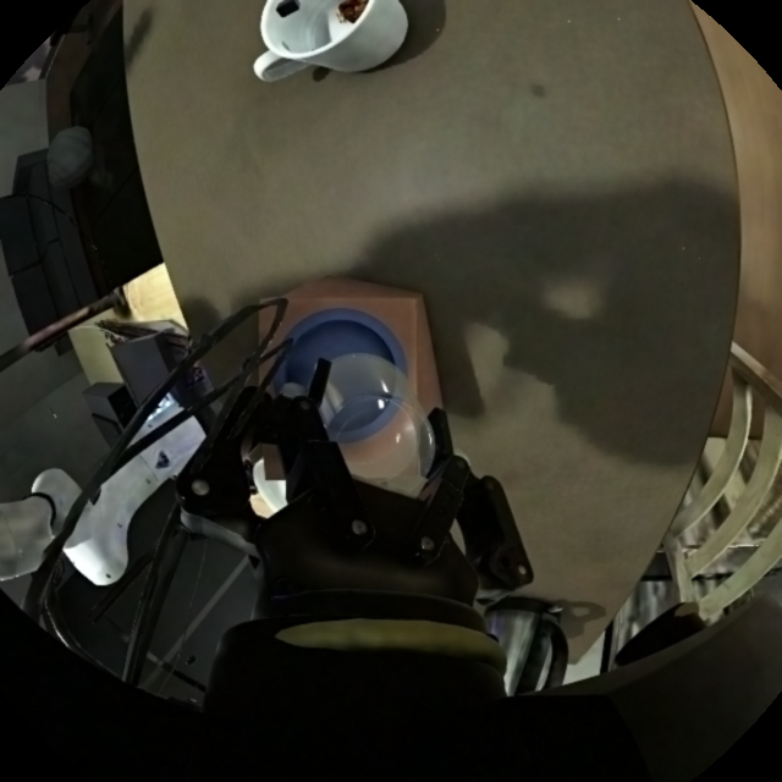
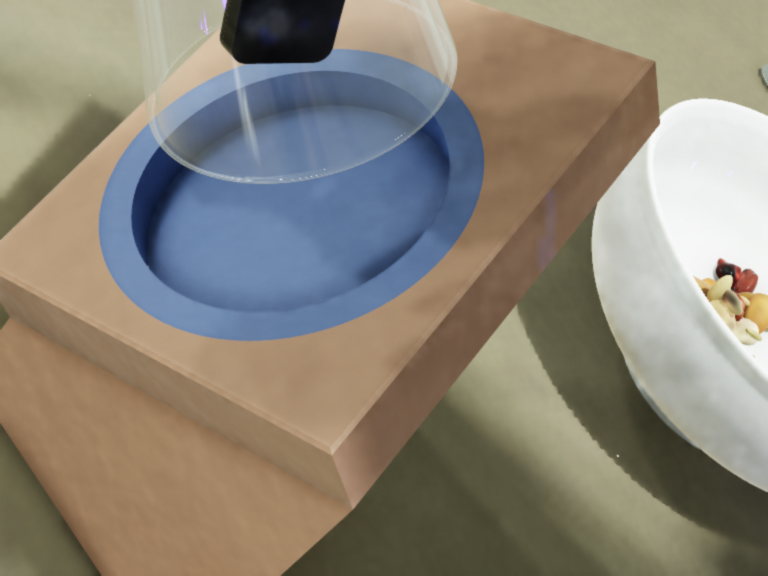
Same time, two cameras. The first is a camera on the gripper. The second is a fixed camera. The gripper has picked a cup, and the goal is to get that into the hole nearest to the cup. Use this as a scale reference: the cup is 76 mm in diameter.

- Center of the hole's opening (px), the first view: (340, 376)
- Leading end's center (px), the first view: (359, 410)
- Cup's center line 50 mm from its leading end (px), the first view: (369, 431)
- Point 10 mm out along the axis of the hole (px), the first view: (340, 376)
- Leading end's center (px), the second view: (301, 81)
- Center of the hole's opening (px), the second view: (288, 183)
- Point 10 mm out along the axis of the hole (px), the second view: (278, 153)
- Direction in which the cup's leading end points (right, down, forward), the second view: [0.17, 0.71, 0.69]
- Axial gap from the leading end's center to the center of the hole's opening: 8 mm
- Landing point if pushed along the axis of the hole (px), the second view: (309, 106)
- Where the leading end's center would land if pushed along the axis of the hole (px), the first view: (358, 409)
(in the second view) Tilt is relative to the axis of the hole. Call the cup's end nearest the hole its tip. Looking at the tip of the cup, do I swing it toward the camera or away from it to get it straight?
Away
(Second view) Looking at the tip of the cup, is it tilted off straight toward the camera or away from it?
Toward
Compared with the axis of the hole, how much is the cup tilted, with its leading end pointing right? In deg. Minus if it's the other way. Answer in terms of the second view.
-3
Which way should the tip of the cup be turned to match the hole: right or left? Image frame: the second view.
Right
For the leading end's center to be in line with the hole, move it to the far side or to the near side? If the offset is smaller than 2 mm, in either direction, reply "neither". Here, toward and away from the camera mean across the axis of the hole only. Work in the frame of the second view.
Near side
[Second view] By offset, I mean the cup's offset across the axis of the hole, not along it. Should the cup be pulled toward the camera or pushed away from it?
pulled
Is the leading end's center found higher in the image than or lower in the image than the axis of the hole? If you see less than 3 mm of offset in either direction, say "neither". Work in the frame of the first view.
Lower
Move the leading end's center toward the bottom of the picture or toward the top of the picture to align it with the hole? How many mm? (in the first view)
Up, 23 mm
